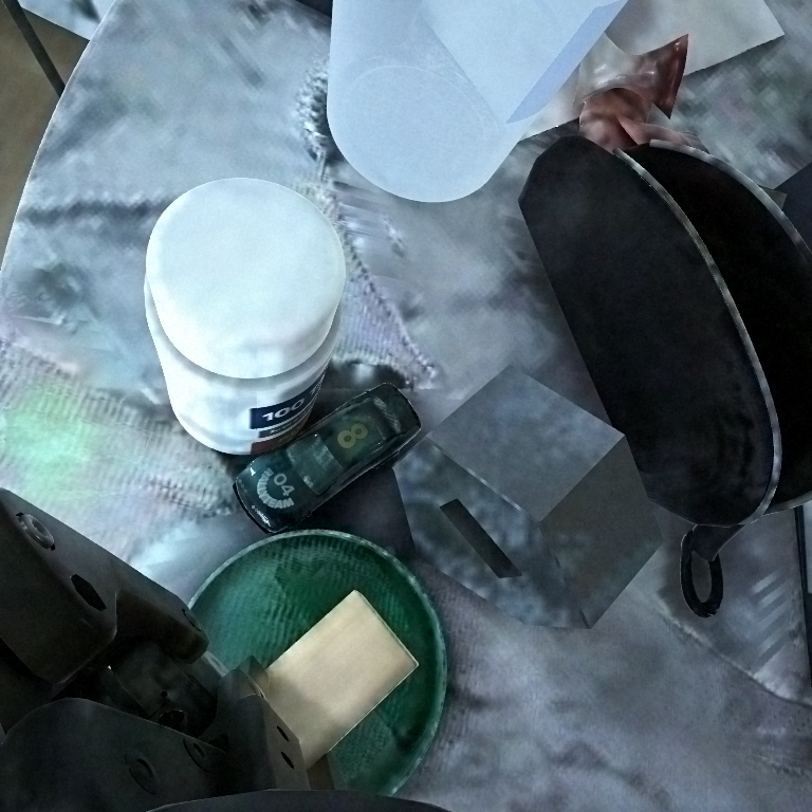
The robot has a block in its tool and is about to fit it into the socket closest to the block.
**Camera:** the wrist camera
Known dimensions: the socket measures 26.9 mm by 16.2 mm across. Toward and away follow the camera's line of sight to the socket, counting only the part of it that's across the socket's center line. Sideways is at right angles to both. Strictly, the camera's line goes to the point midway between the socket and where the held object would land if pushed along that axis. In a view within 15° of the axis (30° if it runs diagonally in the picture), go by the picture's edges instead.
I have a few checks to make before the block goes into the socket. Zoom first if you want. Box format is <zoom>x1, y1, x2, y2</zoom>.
<zoom>200, 440, 550, 790</zoom>
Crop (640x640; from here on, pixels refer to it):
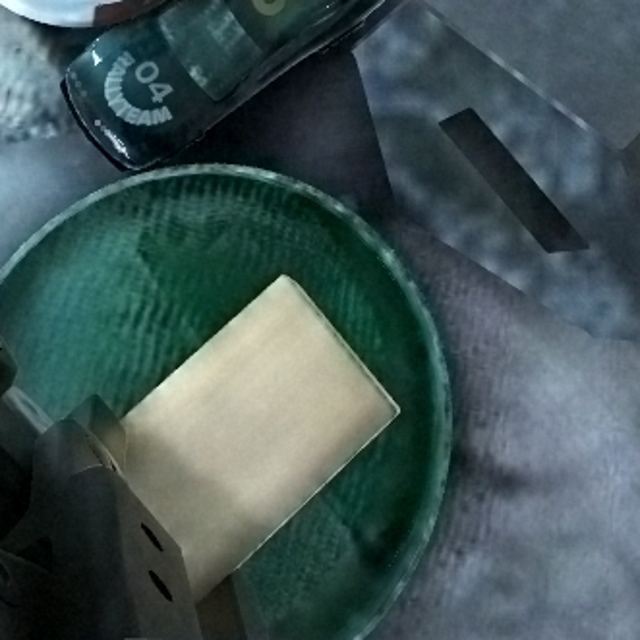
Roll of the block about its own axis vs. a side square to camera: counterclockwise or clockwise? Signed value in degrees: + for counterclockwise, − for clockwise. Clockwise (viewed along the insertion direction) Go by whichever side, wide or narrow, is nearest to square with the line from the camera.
+5
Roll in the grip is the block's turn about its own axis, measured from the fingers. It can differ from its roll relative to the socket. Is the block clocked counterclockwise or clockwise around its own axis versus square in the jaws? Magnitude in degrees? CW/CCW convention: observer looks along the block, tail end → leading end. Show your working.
Across its leading end, its midline runs from (290, 276) to (400, 411)
Square in the fingers, that would run from (289, 277) to (398, 407)
So it's rolled about 19° counterclockwise
Answer: 19° counterclockwise
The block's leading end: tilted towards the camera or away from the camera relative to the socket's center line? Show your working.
If it were straight, the block would be seen about 81° from end-on
It's seen about 92° from end-on
Its tail end leans 92 - 81 = 11° away from the camera, so its leading end points towards the camera
Answer: Towards
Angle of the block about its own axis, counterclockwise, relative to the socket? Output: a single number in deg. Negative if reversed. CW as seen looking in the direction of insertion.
+15
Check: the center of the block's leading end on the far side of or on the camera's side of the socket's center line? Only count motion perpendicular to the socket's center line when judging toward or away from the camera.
Far side
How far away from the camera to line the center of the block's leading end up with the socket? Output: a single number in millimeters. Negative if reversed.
-10.5
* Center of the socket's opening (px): (510, 182)
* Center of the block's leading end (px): (343, 342)
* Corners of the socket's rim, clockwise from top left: (437, 122), (470, 106), (591, 248), (547, 253)
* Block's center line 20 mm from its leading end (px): (240, 438)
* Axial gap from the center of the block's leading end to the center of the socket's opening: 32.9 mm
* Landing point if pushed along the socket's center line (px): (492, 195)
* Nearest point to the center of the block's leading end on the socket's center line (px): (354, 337)
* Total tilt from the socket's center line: 11°
